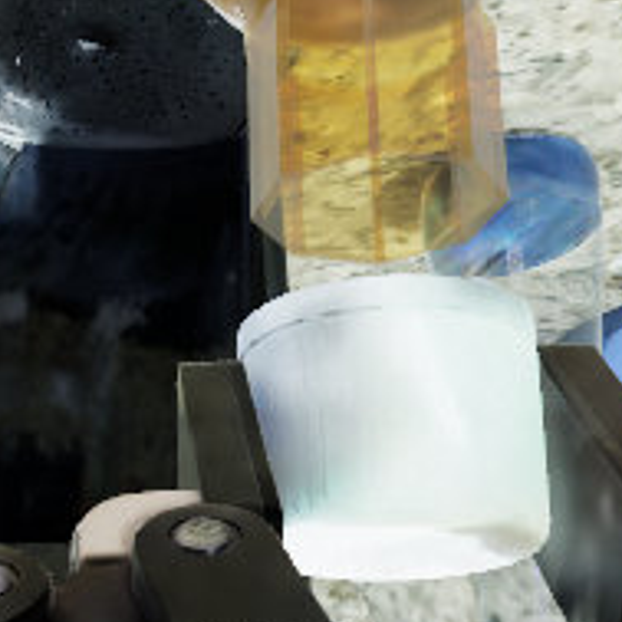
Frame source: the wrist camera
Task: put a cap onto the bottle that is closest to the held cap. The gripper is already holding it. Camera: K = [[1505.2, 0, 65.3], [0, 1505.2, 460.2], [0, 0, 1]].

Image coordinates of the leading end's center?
[382, 331]
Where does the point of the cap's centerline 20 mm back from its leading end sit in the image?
[389, 508]
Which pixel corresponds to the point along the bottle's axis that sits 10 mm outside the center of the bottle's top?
[381, 296]
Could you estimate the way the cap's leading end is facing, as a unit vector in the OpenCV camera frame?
[0.03, -0.95, 0.30]
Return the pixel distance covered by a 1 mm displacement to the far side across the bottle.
4.4
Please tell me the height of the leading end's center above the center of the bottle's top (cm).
1.1 cm
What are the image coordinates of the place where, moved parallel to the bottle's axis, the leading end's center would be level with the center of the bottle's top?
[378, 243]
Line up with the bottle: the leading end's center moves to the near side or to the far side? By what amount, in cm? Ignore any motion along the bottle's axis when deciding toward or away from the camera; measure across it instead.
Near side, 0.8 cm
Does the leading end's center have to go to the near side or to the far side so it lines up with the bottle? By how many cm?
Near side, 0.8 cm
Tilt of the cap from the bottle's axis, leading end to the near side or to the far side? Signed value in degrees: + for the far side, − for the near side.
-1
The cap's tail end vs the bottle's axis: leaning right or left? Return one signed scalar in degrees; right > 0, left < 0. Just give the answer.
0
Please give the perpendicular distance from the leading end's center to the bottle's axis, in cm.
0.8 cm
